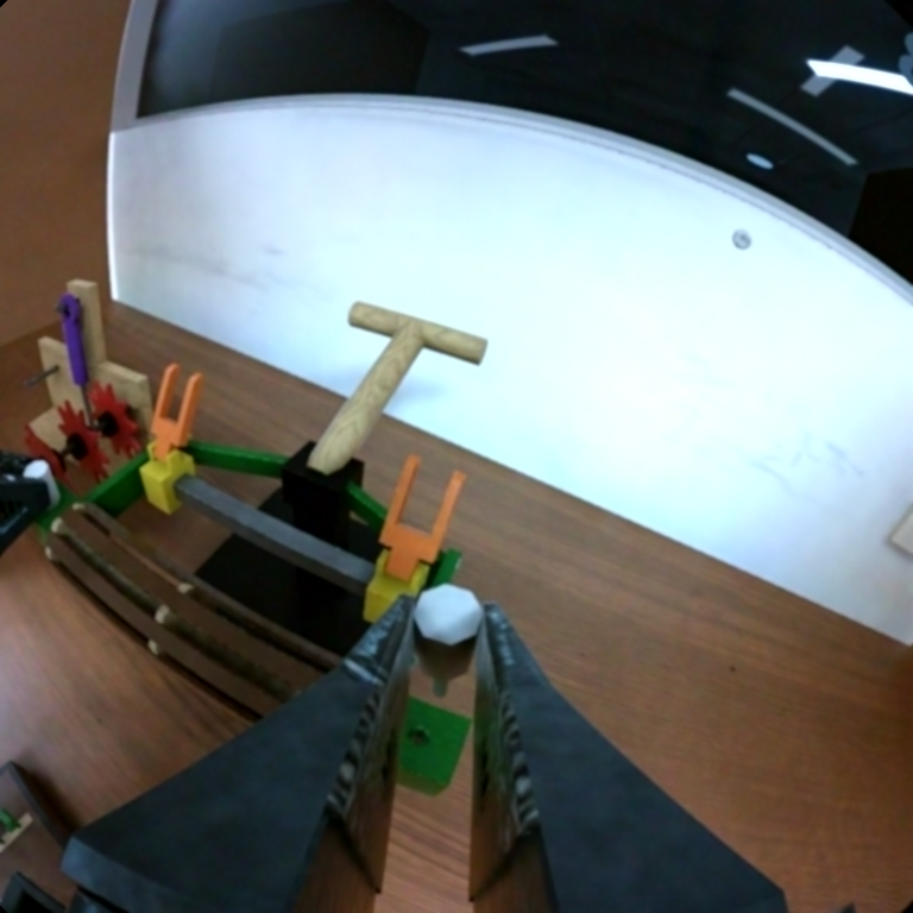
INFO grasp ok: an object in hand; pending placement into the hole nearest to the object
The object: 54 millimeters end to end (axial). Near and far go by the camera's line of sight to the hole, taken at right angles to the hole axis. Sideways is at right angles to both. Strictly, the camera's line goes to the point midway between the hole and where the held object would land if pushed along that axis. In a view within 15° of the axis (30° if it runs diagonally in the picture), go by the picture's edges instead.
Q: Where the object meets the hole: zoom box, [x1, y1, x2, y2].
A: [340, 610, 500, 770]
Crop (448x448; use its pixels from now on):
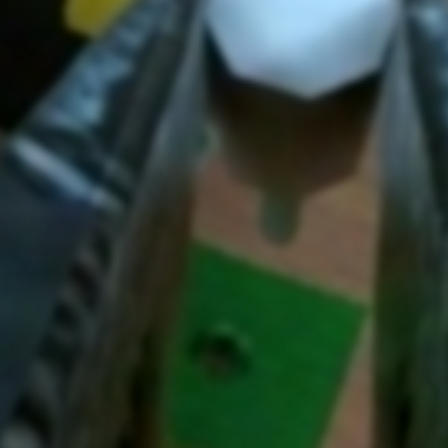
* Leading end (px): [278, 240]
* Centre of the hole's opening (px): [221, 352]
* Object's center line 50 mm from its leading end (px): [299, 33]
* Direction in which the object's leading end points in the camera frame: [-0.07, 0.77, 0.64]
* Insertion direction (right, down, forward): [-0.21, 0.79, 0.57]
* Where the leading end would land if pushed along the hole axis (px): [241, 313]

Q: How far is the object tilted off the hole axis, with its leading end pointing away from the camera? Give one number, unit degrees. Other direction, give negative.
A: 7

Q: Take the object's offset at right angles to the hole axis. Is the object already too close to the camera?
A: No

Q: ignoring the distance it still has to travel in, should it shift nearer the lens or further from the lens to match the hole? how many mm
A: nearer the lens, 6.2 mm

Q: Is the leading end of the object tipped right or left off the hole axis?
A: Right

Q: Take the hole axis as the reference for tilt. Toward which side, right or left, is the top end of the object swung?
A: left
